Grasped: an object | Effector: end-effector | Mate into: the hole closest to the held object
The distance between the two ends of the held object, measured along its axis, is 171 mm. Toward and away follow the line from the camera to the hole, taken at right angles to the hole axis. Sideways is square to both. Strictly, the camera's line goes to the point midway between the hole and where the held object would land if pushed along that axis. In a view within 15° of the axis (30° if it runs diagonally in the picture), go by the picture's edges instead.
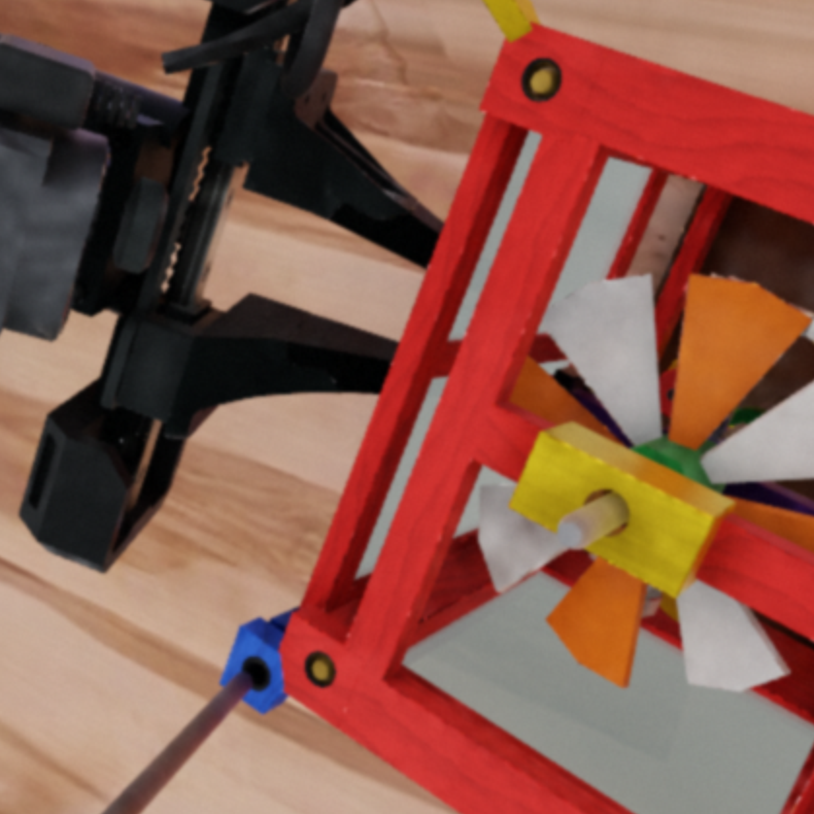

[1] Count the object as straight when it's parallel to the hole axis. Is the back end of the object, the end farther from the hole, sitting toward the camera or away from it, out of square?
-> Toward the camera
